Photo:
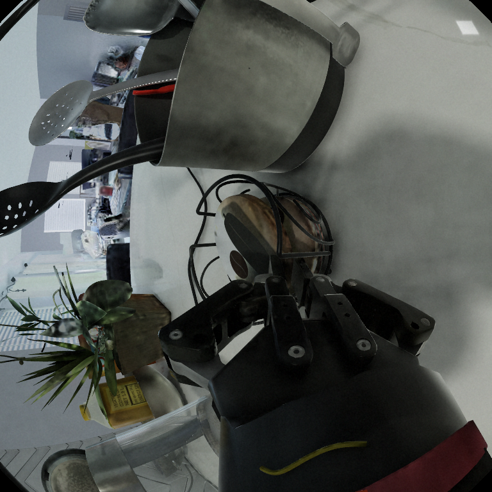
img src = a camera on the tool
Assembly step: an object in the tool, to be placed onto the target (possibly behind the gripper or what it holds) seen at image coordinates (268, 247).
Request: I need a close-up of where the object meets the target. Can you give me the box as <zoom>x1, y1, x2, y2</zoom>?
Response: <zoom>170, 120, 380, 330</zoom>
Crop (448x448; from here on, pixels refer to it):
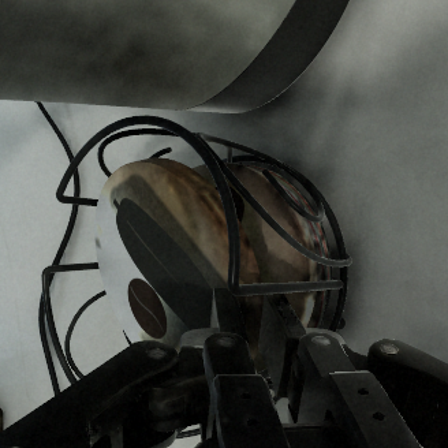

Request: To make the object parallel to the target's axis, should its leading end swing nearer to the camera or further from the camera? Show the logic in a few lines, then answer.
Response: Leading end at (175, 275)
10 mm back along its center line: (156, 282)
If it were straight, that would be at (158, 276)
The difference has a component of 2.7 px further from the camera
At about 1.68 px/mm, that's 2.7 / 1.68 = 1.6 mm
Its rear end leans asin(1.6 / 10) = 9° that way, so its leading end points nearer to the camera
So: Further

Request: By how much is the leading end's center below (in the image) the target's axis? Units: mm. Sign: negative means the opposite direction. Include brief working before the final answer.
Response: Leading end at (175, 275), target at (209, 273)
Gap along the axis ≈ 20.8 mm
Pushed straight on, it lands at (208, 272)
Its miss has a component of 0.6 px toward the top of the picture
Scale that way ≈ 2.23 px/mm
Offset = 0.6 / 2.23 = 0.3 mm
So: -0.3

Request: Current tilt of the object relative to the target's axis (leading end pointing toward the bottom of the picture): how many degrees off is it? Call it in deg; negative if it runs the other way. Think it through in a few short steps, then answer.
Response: Leading end at (175, 275)
10 mm back along its center line: (156, 282)
If it were straight, that would be at (158, 276)
The difference has a component of 6.4 px toward the bottom of the picture
At about 2.47 px/mm, that's 6.4 / 2.47 = 2.6 mm
Its rear end leans asin(2.6 / 10) = 15° that way, so its leading end points toward the top of the picture
So: -15
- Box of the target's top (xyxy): [137, 162, 307, 382]
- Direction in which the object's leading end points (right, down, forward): [0.78, -0.31, 0.54]
